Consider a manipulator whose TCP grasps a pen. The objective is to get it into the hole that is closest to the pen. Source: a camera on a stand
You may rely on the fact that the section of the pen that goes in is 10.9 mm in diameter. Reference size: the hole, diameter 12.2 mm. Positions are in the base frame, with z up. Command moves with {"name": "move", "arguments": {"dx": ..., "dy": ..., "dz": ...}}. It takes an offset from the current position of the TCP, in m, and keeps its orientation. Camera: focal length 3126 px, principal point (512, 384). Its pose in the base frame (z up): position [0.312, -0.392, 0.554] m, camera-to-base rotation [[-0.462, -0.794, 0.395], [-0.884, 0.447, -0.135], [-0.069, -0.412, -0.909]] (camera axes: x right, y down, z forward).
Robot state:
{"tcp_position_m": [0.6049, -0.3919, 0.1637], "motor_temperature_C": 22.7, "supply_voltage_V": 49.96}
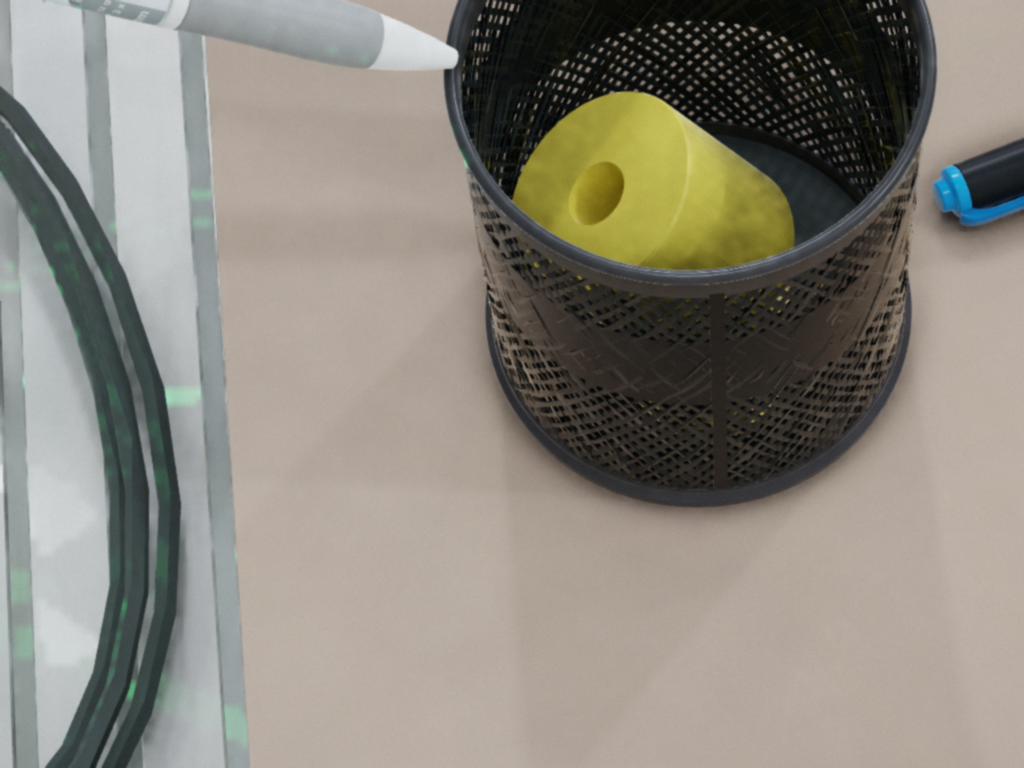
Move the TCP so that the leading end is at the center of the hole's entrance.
{"name": "move", "arguments": {"dx": -0.0176, "dy": -0.0160, "dz": -0.0343}}
